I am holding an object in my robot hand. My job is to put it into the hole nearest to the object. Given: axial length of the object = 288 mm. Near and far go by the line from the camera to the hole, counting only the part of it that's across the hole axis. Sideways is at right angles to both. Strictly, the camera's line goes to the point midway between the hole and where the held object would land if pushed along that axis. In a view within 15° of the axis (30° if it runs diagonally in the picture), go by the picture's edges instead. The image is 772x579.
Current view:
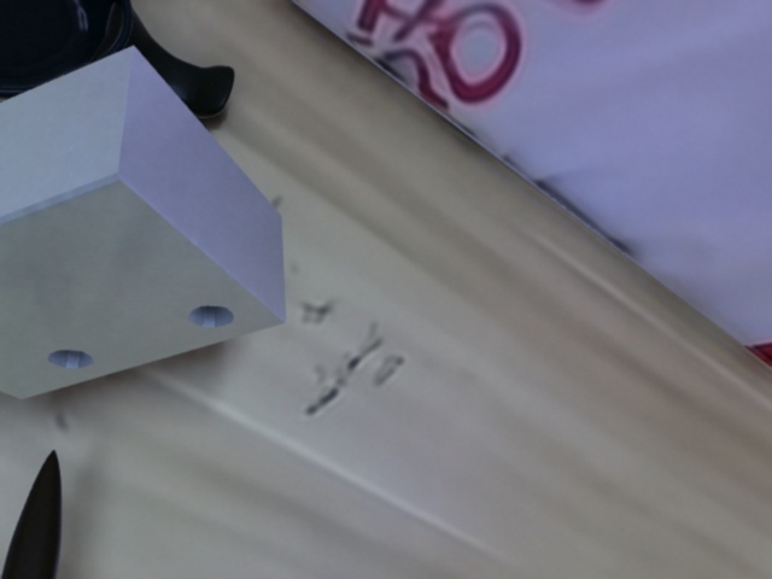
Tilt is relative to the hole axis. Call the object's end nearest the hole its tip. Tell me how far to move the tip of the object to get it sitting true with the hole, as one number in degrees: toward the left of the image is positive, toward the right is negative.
2.4°
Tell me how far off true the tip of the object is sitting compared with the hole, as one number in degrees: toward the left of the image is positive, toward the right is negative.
-2.4°
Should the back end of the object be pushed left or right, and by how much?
Right, 2.4°
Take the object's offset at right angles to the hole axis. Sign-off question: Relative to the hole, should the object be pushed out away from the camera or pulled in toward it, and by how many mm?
In toward the camera, 2.9 mm
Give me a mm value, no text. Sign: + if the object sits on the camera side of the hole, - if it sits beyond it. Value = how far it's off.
-2.9
